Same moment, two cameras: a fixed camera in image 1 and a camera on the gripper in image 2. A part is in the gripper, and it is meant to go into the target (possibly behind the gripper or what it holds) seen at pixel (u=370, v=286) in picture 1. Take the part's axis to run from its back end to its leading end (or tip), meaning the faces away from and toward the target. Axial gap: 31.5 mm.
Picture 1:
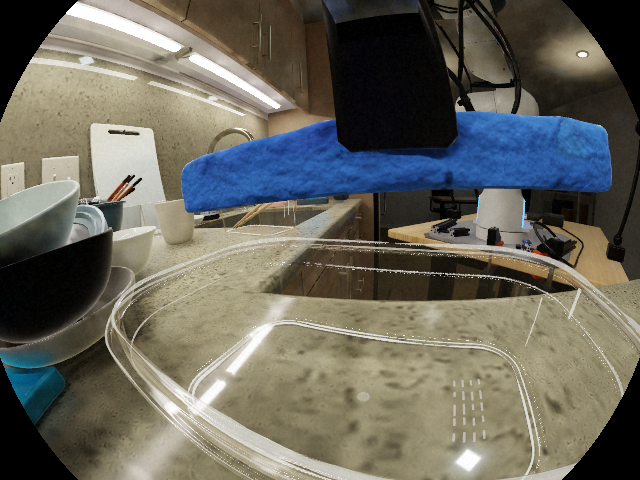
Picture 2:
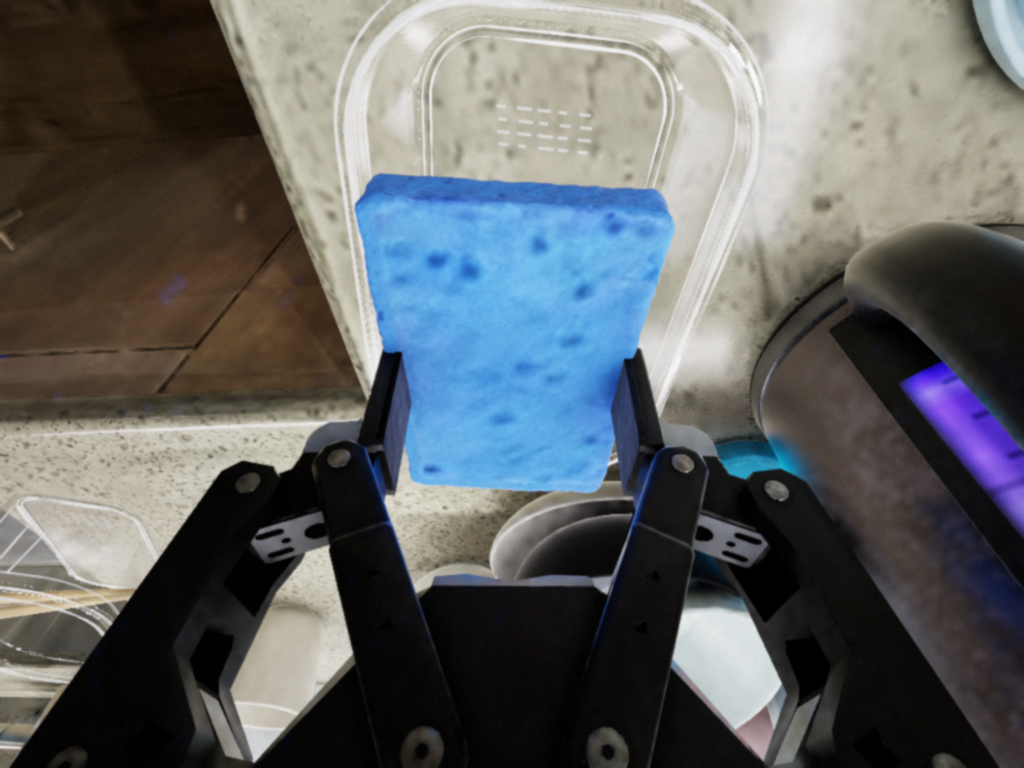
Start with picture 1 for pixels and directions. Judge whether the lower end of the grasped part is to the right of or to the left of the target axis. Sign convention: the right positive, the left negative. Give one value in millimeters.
8.1
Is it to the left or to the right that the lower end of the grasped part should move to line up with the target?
Left
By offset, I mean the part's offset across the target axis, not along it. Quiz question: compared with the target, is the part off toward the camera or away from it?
Away from it
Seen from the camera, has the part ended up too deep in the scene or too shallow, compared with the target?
Too deep
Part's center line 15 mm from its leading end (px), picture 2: [509, 389]
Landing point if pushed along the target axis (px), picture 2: [514, 300]
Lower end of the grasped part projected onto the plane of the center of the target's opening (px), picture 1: [393, 280]
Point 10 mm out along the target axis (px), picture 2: [529, 334]
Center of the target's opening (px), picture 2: [529, 318]
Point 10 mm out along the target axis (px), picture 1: [370, 257]
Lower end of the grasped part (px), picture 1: [395, 189]
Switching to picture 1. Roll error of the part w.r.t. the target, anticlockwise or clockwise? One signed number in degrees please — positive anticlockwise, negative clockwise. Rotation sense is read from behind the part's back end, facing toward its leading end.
3
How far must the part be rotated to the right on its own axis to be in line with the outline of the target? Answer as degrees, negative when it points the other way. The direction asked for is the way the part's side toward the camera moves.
-3
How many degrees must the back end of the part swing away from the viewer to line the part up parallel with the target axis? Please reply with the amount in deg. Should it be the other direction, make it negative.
-1
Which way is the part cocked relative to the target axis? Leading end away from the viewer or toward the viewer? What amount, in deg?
Toward, 1°
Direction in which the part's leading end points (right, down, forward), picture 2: [0.04, -0.72, 0.70]
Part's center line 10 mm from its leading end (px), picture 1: [392, 158]
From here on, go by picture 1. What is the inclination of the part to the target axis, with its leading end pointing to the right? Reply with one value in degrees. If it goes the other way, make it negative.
3
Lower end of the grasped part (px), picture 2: [511, 355]
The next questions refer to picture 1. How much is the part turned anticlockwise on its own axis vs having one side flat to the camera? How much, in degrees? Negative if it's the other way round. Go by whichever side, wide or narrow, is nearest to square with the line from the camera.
-3
